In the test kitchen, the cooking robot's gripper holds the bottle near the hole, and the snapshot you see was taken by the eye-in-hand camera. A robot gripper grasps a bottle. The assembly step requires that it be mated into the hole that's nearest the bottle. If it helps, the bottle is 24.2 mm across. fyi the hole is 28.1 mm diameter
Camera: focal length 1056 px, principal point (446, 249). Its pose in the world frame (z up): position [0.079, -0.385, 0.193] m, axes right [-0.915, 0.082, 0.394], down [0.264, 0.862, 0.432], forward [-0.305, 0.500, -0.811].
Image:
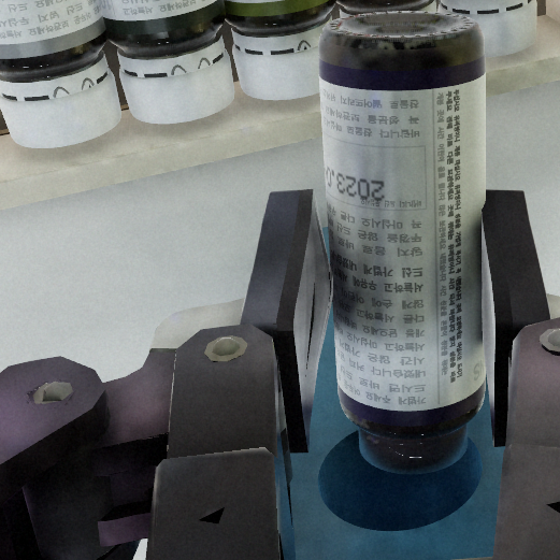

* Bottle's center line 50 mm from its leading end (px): (405, 157)
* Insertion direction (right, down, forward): [0.08, 0.86, 0.50]
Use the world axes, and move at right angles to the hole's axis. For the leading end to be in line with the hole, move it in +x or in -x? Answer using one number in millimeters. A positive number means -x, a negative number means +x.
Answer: -3
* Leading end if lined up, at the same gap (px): (396, 444)
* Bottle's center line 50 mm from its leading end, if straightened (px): (379, 176)
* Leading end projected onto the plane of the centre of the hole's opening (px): (416, 469)
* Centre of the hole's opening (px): (400, 470)
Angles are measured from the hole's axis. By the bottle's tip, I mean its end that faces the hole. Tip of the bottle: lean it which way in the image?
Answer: Right
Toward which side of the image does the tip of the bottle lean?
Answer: Left
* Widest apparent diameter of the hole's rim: 165 px
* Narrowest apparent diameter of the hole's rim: 111 px
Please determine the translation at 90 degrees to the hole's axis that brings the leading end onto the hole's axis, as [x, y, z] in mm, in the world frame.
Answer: [2.7, 0.0, -1.1]
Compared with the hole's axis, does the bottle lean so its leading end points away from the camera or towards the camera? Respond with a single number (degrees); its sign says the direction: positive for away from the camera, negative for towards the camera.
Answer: -7
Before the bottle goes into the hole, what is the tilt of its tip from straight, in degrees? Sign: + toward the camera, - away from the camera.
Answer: +7°
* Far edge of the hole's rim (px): (393, 418)
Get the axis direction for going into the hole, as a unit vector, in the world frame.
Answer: [0.00, 1.00, 0.00]
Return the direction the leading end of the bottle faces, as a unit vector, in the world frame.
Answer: [0.12, 0.99, 0.10]
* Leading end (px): (413, 443)
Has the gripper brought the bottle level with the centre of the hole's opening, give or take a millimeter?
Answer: No
